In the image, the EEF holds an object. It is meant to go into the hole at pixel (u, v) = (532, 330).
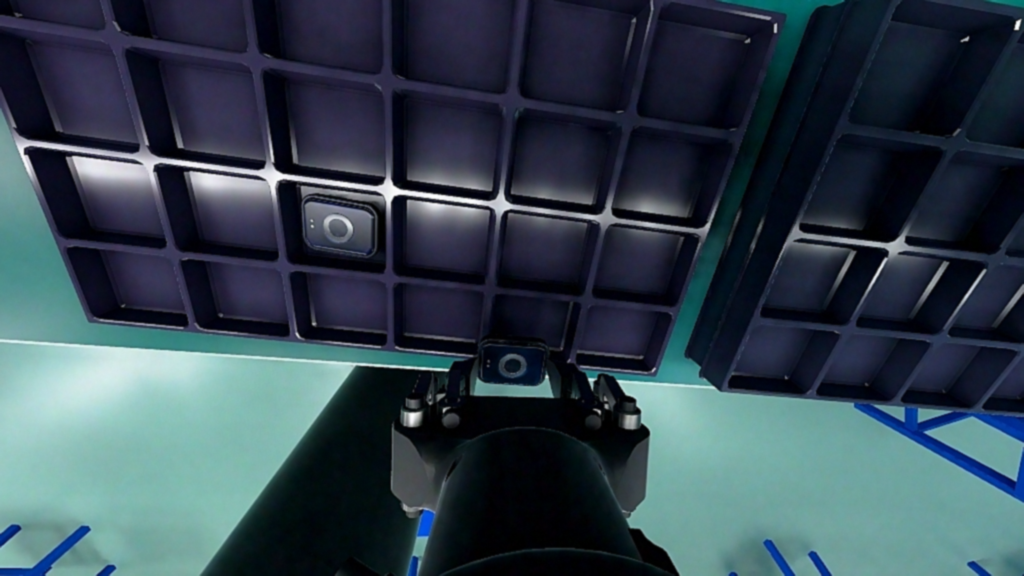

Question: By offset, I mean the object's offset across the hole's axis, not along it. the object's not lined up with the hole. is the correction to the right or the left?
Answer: to the right
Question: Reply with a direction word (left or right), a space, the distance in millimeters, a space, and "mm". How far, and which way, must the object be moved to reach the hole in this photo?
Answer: right 17.6 mm
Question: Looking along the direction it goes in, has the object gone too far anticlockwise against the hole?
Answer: Yes
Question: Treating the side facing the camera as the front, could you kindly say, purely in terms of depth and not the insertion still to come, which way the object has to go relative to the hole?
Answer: Toward the front
